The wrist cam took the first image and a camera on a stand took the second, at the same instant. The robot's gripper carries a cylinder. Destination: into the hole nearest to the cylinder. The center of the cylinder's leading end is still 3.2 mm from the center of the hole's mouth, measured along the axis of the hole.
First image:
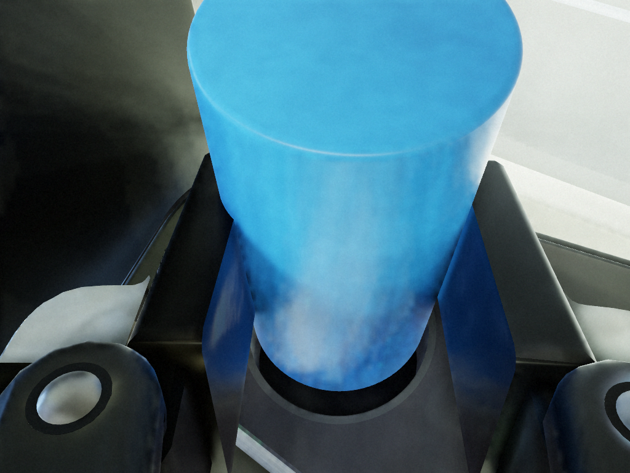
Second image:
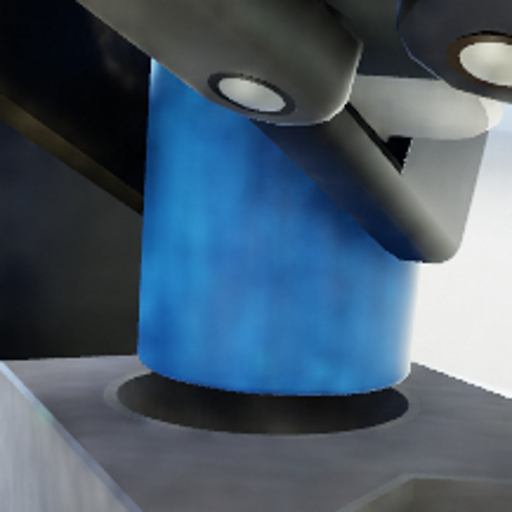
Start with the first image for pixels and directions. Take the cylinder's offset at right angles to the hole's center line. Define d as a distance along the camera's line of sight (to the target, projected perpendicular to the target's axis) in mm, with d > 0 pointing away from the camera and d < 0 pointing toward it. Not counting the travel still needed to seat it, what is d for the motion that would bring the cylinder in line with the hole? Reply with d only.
-2.0

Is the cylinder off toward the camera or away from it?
away

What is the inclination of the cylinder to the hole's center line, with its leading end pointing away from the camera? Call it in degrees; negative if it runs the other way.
-0.5

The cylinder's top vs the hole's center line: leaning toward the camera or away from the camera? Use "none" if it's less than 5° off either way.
none

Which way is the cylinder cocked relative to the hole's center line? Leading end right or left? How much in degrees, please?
left, 0.6°

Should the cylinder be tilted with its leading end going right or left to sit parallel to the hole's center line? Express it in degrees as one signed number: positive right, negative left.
0.6
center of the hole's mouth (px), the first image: (338, 324)
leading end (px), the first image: (339, 307)
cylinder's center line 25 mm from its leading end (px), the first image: (343, 234)
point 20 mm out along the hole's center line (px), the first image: (340, 274)
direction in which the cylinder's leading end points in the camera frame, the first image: [0.01, 0.53, 0.85]
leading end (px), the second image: (275, 365)
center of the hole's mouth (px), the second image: (265, 394)
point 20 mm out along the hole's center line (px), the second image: (274, 221)
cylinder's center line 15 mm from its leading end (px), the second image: (284, 236)
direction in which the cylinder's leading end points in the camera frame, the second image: [-0.08, 0.98, 0.16]
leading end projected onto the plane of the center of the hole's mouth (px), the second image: (274, 391)
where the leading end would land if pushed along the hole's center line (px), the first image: (339, 314)
